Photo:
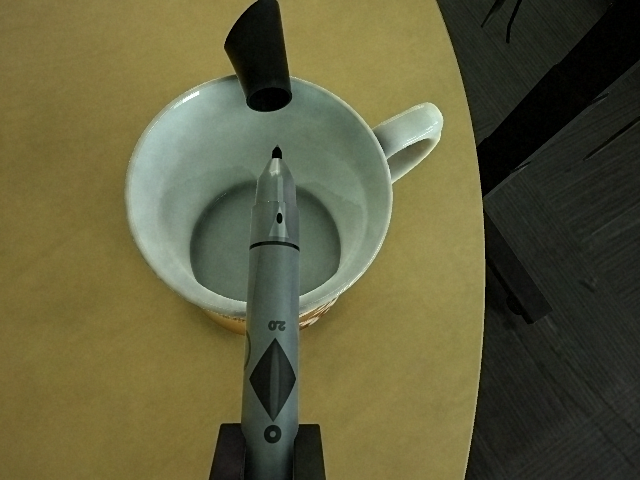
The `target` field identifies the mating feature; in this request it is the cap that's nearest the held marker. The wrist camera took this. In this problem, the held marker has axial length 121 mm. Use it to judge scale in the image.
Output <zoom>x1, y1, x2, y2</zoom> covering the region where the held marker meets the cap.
<zoom>170, 70, 340, 240</zoom>
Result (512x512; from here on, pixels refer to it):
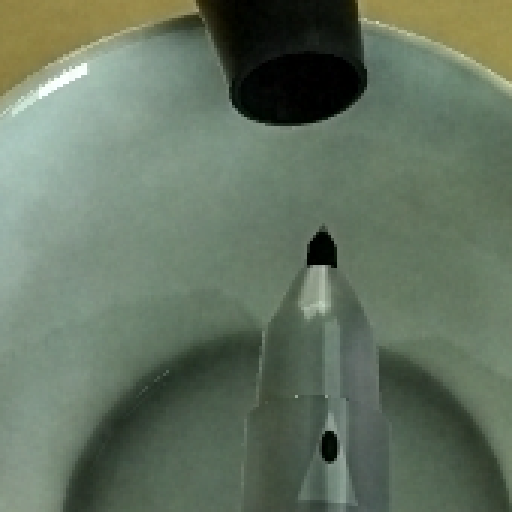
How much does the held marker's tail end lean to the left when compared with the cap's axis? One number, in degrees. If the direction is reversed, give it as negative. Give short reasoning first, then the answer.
Leading end at (323, 223)
30 mm back along its center line: (316, 479)
If it were straight, that would be at (366, 482)
The difference has a component of 48.4 px to the left
At about 9.76 px/mm, that's 48.4 / 9.76 = 5.0 mm
Its tail end leans asin(5.0 / 30) = 10° that way, so its leading end points to the right
Answer: 10
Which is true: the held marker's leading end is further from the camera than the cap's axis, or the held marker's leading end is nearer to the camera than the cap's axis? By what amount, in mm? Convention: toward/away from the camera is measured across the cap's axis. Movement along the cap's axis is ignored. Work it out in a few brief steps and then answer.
Leading end at (323, 223), cap at (299, 88)
Gap along the axis ≈ 18.7 mm
Pushed straight in, it lands at (298, 75)
Its miss has a component of 13.8 px nearer to the camera
Scale that way ≈ 5.12 px/mm
Offset = 13.8 / 5.12 = 2.7 mm
Answer: Nearer, 2.7 mm
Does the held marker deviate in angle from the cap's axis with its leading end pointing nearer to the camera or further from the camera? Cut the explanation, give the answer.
Further
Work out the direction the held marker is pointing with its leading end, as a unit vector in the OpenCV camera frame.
[-0.01, -0.94, 0.33]
